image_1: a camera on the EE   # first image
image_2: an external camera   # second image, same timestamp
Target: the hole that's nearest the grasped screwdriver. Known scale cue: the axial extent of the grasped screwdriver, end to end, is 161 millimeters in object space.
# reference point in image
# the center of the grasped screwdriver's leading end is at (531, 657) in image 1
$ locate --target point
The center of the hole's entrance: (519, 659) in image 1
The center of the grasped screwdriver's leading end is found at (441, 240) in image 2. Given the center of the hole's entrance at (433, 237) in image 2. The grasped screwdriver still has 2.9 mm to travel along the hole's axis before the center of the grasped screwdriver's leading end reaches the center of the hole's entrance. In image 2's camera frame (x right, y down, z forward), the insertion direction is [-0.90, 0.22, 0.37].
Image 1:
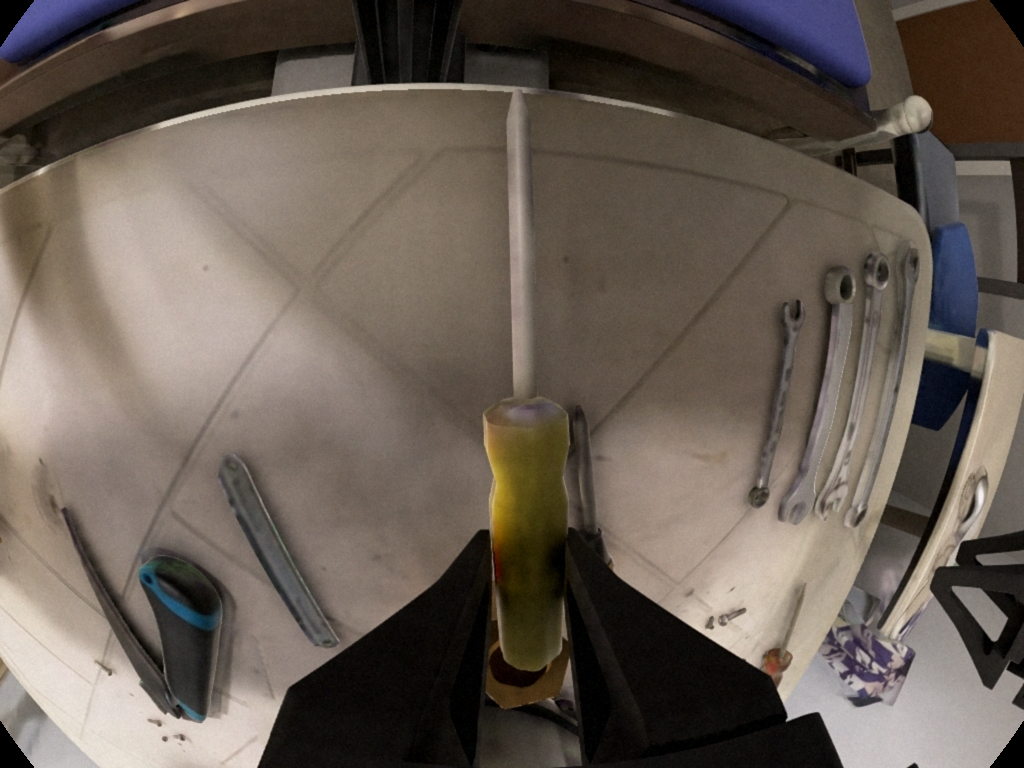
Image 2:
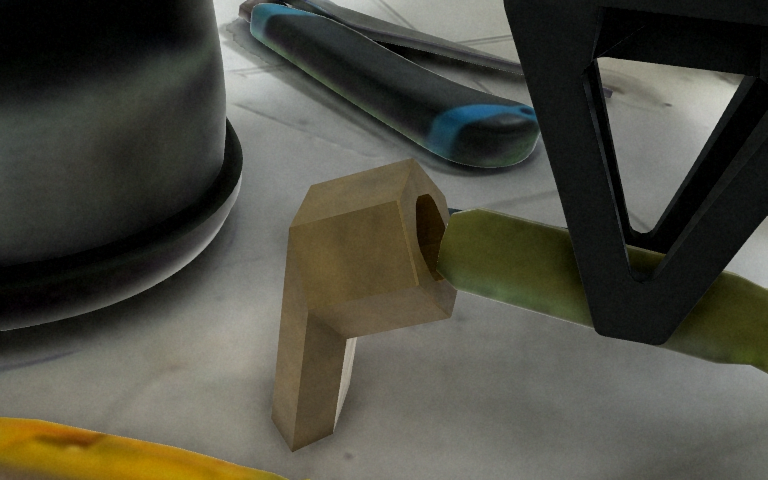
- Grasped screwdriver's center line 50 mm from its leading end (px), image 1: (530, 542)
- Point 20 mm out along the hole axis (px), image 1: (522, 651)
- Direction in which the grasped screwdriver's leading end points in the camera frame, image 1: [0.03, 0.97, 0.26]
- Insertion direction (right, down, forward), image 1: [-0.02, 0.70, 0.72]
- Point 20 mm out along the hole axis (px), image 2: (516, 217)
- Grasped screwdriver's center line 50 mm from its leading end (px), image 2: (662, 302)
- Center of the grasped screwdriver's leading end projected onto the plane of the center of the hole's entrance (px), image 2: (429, 243)
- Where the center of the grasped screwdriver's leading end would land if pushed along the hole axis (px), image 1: (530, 658)

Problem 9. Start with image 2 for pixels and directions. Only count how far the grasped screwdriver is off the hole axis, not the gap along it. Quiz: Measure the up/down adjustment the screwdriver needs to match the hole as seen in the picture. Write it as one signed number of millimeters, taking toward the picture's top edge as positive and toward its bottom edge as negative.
+1.1 mm

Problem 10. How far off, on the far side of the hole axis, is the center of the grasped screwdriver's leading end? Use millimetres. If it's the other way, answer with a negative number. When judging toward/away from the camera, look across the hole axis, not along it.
-3.5

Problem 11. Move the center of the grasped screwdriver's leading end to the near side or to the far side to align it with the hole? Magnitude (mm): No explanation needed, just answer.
Far side, 3.5 mm

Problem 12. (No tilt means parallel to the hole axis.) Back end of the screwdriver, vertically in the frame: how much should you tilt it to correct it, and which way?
29°, up

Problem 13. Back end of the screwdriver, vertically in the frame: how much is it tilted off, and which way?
29°, down

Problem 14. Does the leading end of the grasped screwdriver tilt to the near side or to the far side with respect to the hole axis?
Near side

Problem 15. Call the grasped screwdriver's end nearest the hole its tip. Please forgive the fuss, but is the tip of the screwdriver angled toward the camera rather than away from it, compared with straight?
Yes

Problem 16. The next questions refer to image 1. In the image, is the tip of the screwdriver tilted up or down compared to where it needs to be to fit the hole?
down
